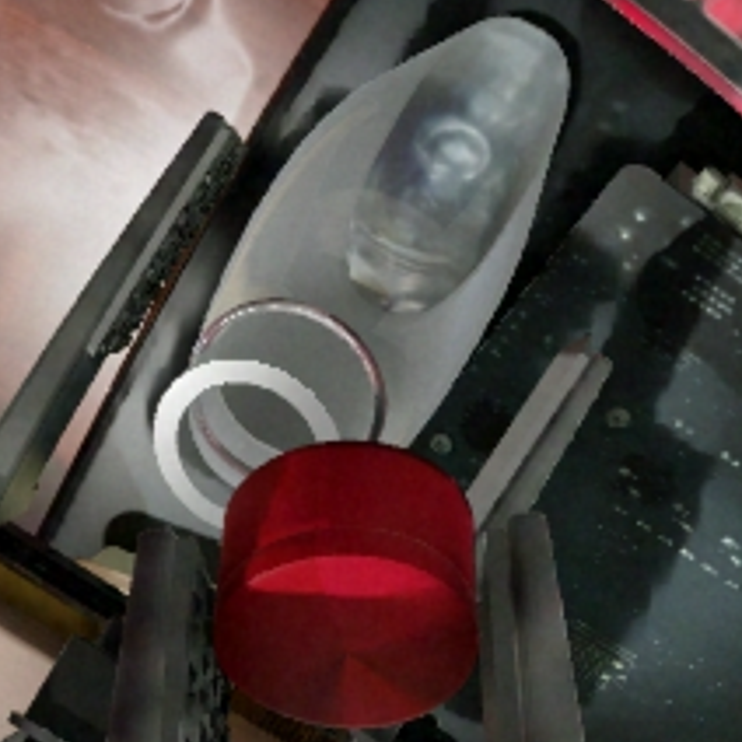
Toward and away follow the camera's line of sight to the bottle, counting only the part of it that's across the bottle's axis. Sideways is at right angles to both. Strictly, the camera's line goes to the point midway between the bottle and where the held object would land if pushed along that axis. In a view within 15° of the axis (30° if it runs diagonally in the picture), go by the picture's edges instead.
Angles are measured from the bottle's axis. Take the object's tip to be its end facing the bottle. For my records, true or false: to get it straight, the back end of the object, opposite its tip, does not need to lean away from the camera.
True
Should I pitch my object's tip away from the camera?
Yes.
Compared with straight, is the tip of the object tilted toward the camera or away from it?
The tip is tilted 7° toward the camera.
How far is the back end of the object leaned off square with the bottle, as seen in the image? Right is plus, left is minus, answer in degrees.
17°
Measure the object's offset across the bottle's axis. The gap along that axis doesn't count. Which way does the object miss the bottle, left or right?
right
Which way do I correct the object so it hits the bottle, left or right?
left
